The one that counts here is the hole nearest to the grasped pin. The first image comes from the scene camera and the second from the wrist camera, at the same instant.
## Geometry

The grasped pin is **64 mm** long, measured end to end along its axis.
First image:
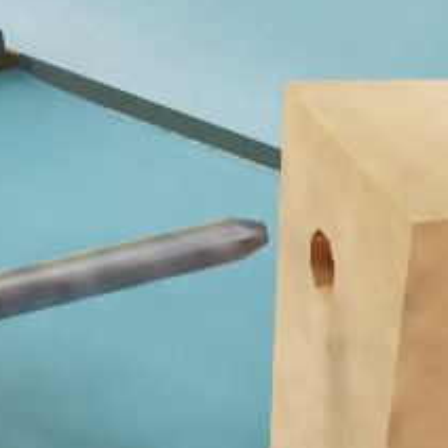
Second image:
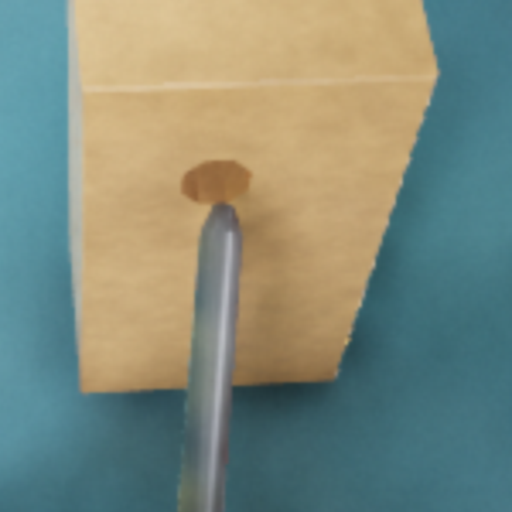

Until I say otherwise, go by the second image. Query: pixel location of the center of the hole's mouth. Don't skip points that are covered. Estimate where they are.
[216, 182]
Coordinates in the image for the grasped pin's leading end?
[223, 205]
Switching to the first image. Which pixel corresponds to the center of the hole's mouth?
[322, 264]
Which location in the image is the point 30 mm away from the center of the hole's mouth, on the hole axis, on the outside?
[69, 287]
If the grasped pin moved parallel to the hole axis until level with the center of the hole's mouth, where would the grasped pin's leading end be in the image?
[323, 227]
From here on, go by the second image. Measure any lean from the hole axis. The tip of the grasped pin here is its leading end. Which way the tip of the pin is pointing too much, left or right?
It points too much to the right.
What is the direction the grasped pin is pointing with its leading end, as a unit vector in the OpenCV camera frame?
[0.08, -0.98, 0.20]
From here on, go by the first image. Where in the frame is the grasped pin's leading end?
[267, 231]
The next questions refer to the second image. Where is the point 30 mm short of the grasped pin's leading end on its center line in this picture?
[204, 457]
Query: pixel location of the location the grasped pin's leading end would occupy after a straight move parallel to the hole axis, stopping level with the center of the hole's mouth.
[216, 157]
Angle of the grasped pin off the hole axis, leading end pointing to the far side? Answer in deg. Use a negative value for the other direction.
-13
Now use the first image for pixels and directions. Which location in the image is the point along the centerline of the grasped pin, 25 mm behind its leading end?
[54, 282]
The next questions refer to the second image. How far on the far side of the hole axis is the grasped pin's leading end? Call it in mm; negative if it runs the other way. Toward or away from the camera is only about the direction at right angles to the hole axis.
-5
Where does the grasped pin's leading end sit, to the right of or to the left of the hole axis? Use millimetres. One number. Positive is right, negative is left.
0
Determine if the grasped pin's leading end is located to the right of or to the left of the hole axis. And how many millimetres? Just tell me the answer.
0 mm
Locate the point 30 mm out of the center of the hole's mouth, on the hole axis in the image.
[244, 397]
